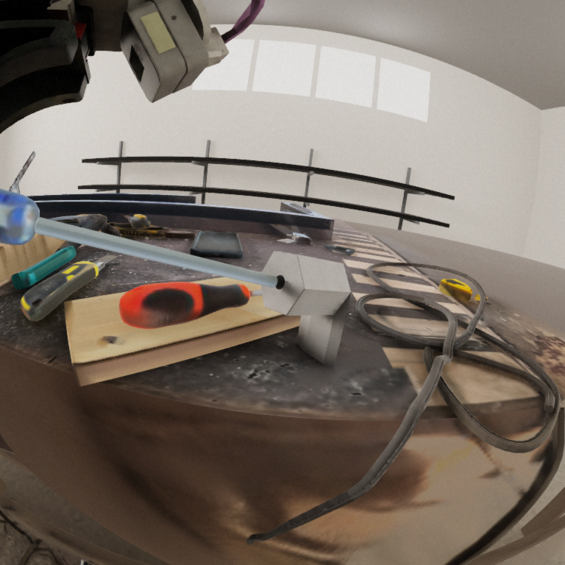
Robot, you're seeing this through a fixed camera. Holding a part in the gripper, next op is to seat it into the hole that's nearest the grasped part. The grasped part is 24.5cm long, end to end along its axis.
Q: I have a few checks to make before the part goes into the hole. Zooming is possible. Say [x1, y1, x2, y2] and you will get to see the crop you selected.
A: [230, 230, 330, 330]
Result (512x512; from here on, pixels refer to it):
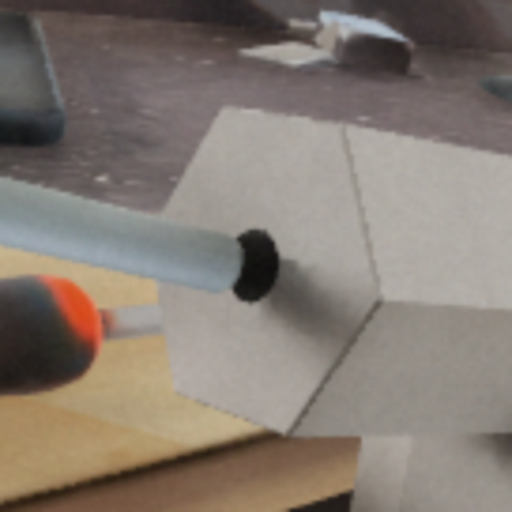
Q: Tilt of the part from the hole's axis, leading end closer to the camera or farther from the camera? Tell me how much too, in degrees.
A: 9 deg closer
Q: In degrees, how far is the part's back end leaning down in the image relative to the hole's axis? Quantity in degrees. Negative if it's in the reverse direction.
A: -7
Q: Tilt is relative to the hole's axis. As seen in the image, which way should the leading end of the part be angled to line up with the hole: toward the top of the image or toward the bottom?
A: top
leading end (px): (231, 266)
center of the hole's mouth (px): (252, 265)
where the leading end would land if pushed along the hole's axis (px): (253, 268)
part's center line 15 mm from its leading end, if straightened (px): (126, 256)
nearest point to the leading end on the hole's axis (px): (230, 263)
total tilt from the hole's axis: 12 deg
